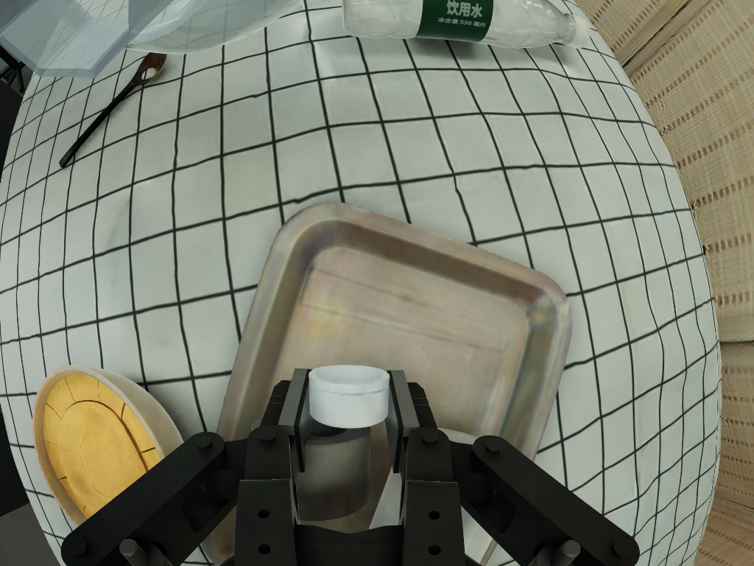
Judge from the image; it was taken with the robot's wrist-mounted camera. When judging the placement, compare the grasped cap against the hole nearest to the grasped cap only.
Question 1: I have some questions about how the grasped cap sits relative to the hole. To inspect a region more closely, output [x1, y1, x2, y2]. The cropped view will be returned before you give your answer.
[250, 250, 490, 490]
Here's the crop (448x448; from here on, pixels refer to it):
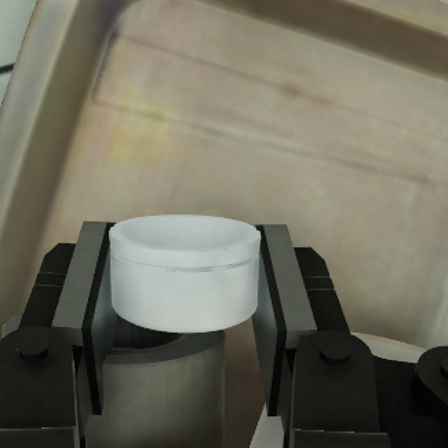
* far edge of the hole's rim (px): (117, 309)
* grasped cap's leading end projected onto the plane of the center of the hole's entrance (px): (184, 339)
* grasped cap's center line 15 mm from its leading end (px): (185, 238)
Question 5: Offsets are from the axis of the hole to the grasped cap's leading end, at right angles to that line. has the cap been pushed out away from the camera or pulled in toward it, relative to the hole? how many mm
pulled in toward the camera, 8.2 mm
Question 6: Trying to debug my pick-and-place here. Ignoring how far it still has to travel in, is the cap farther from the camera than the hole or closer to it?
Closer
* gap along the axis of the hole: 7.4 mm
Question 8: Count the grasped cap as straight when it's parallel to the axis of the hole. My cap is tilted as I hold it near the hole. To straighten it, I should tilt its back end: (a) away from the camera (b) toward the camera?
a
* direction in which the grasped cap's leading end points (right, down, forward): [-0.03, 1.00, -0.03]
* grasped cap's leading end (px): (184, 306)
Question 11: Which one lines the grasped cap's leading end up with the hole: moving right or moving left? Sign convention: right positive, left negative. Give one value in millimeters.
-15.2
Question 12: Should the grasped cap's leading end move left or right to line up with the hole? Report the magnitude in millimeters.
left, 15.2 mm
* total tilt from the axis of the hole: 6°
